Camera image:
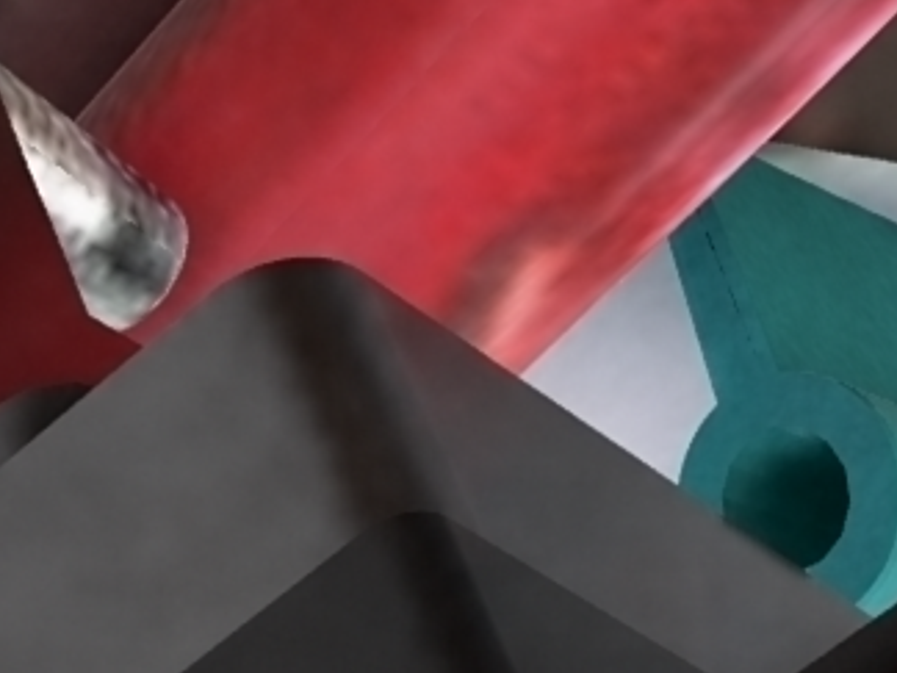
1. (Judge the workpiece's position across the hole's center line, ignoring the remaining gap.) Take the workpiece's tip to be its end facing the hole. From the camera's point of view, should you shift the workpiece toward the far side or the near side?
The near side
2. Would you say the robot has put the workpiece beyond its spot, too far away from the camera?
Yes
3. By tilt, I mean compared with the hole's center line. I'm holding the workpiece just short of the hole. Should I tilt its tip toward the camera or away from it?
Away from the camera.
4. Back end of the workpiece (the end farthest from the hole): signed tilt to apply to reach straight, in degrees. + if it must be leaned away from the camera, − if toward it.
-4°
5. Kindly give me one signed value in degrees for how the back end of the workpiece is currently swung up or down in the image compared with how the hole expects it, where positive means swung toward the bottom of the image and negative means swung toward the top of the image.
-15°
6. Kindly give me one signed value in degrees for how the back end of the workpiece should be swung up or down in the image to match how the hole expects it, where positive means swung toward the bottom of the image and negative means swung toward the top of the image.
+15°
